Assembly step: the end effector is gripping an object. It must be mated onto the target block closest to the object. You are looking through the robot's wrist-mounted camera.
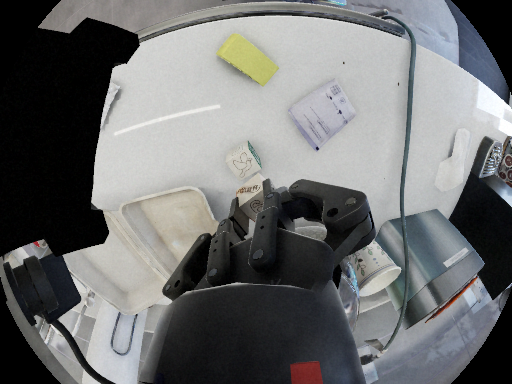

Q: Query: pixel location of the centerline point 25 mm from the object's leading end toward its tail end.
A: (259, 205)
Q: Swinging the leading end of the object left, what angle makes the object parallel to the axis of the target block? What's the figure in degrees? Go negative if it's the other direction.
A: -2.0
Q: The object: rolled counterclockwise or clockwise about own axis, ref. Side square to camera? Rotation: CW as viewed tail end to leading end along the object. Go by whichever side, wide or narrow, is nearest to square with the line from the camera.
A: counterclockwise
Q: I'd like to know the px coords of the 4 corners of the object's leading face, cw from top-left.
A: (235, 190), (258, 172), (275, 189), (253, 205)
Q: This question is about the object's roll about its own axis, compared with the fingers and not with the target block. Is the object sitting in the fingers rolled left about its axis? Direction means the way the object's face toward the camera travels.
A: yes
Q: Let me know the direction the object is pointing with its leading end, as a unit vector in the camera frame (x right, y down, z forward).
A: [-0.12, -0.59, 0.80]
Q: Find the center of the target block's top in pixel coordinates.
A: (243, 165)
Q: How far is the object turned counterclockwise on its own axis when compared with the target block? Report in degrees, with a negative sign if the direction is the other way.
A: 10.3
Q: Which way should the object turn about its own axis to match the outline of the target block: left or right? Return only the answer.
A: right
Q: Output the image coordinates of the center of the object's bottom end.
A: (256, 189)
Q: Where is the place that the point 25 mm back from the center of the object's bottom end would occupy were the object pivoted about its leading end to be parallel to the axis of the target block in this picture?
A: (258, 204)
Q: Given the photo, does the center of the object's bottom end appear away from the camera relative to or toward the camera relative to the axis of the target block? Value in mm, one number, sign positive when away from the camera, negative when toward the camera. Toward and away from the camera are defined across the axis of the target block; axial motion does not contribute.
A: 15.6
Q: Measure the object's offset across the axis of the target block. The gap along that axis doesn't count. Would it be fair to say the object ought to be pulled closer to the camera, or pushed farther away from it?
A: pulled
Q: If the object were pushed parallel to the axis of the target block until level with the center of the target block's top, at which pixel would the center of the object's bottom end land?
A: (253, 176)
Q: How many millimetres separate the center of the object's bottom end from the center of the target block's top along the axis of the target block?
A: Unclear at this size: roughly 23 to 46 mm. A closer look would settle it.
